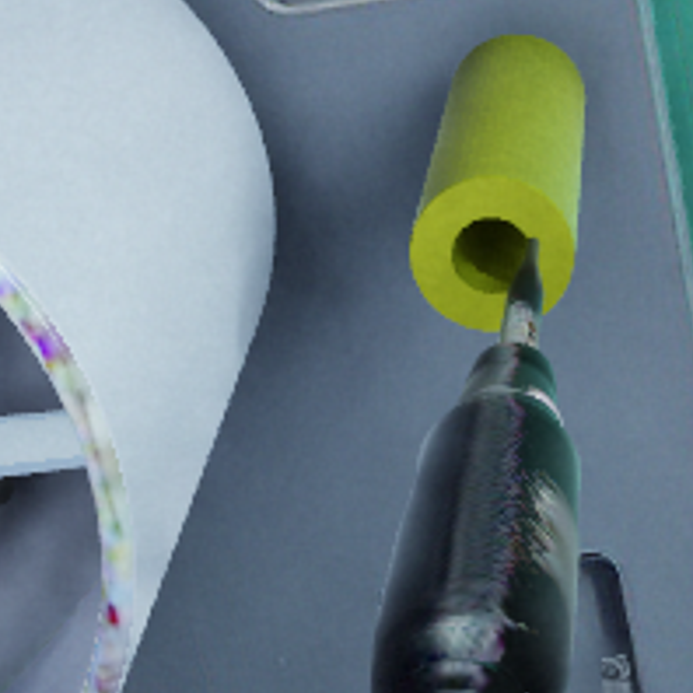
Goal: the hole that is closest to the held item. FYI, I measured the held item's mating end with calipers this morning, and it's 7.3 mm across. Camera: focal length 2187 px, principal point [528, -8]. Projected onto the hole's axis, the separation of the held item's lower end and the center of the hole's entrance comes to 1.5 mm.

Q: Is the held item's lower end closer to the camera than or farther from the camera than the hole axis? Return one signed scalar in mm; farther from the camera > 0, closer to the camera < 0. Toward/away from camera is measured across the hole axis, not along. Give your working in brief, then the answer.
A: Leading end at [533, 239], hole at [491, 255]
Gap along the axis ≈ 1.5 mm
Pushed straight in, it lands at [534, 234]
Its miss has a component of 27.2 px closer to the camera
Scale that way ≈ 9.54 px/mm
Offset = 27.2 / 9.54 = 2.9 mm
So: -2.9
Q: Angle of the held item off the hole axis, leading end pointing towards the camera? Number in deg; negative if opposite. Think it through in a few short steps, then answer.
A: Leading end at [533, 239]
50 mm back along its center line: [501, 458]
If it were straight, that would be at [505, 480]
The difference has a component of 21.3 px closer to the camera
At about 12.11 px/mm, that's 21.3 / 12.11 = 1.8 mm
Its rear end leans asin(1.8 / 50) = 2° that way, so its leading end points farther from the camera
So: -2
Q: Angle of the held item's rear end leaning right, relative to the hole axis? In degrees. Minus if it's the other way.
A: -1
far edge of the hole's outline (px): [486, 293]
